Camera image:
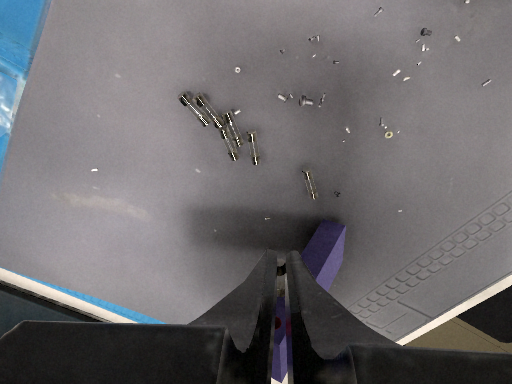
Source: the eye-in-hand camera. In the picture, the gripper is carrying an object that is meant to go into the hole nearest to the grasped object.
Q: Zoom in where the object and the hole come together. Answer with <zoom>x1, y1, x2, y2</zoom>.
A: <zoom>220, 260, 330, 370</zoom>
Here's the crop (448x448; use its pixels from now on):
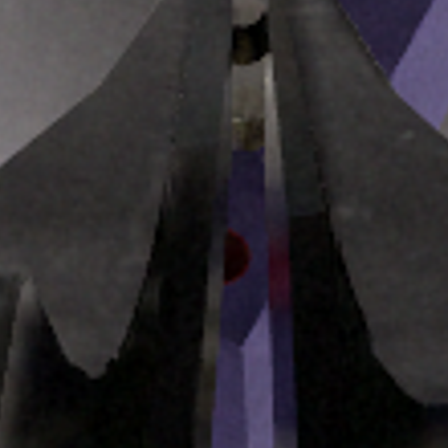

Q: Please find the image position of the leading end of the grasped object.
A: (246, 135)

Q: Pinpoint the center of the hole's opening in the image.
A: (217, 256)

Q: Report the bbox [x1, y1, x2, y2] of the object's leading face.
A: [222, 116, 270, 154]

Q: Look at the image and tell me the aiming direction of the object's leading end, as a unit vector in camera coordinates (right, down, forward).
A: [0.07, 0.81, 0.58]

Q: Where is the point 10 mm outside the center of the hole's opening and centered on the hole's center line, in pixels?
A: (213, 200)

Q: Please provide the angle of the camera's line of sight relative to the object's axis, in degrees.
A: 38 degrees

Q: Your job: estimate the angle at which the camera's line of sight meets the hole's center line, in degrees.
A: 34 degrees

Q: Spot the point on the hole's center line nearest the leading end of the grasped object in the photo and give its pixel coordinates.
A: (212, 176)

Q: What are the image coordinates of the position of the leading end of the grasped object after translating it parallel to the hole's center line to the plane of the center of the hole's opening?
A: (250, 215)

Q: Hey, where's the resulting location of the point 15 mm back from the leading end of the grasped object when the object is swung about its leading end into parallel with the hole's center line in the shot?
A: (242, 40)

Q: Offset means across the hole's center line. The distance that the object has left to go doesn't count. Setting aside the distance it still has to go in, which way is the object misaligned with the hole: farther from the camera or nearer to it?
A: Farther

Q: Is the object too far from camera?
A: Yes

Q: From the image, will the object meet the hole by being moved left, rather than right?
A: Yes

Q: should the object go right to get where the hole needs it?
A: no
